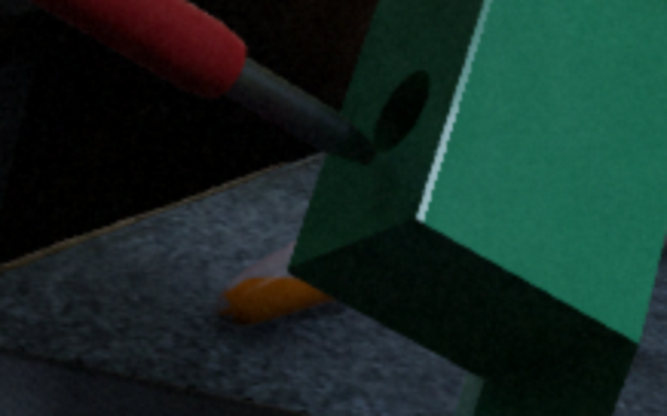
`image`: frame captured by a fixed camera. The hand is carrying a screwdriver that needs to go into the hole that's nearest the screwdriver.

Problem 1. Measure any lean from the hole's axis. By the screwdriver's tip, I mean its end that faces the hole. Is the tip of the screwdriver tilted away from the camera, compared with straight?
Yes
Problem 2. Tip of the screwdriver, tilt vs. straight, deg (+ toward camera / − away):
-10°
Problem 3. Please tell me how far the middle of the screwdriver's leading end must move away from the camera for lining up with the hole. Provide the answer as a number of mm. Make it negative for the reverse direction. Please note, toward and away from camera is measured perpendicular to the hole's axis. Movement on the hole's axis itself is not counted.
2
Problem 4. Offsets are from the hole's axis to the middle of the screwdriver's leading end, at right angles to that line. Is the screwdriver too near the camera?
Yes
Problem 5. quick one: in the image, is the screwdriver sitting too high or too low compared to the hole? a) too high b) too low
b
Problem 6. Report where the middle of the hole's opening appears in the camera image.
(401, 111)
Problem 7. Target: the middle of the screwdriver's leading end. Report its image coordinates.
(369, 155)
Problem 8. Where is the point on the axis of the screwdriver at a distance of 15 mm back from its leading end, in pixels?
(239, 78)
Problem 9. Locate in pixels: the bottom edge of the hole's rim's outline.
(377, 152)
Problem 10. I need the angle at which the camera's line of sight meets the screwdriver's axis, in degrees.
58
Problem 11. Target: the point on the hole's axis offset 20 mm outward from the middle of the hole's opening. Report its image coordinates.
(213, 3)
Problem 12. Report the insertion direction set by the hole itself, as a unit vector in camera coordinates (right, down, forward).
[0.86, 0.47, 0.18]
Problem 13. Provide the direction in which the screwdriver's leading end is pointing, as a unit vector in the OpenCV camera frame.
[0.82, 0.46, 0.35]
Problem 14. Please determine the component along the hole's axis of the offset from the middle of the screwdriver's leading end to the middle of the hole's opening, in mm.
1
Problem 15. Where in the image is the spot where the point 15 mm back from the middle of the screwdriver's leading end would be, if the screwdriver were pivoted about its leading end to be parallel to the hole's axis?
(227, 75)
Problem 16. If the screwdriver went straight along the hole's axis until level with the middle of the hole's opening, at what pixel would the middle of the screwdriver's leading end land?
(380, 161)
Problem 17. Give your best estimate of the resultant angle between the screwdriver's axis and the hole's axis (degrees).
10
